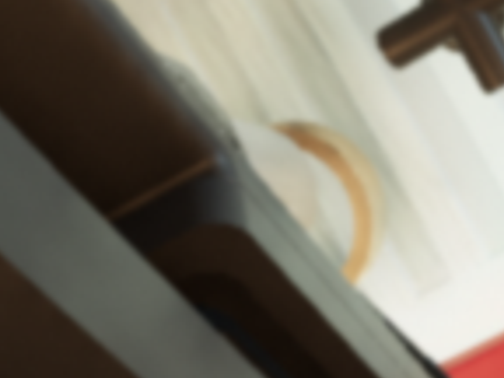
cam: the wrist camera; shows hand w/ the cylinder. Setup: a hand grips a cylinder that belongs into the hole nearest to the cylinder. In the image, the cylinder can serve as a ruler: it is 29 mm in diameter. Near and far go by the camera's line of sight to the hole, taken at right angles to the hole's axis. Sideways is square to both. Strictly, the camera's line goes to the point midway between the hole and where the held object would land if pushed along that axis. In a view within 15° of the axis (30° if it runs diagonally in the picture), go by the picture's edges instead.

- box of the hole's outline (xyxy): [202, 145, 354, 301]
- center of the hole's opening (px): [276, 224]
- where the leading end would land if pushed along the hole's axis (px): [259, 192]
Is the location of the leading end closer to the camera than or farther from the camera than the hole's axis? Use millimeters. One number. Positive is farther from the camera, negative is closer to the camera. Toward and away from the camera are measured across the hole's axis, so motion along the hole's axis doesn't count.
0.2
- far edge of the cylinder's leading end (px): [186, 228]
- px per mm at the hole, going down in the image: 4.9
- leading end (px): [248, 197]
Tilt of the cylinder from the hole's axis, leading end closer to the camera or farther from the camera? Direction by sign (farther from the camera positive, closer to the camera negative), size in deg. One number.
4
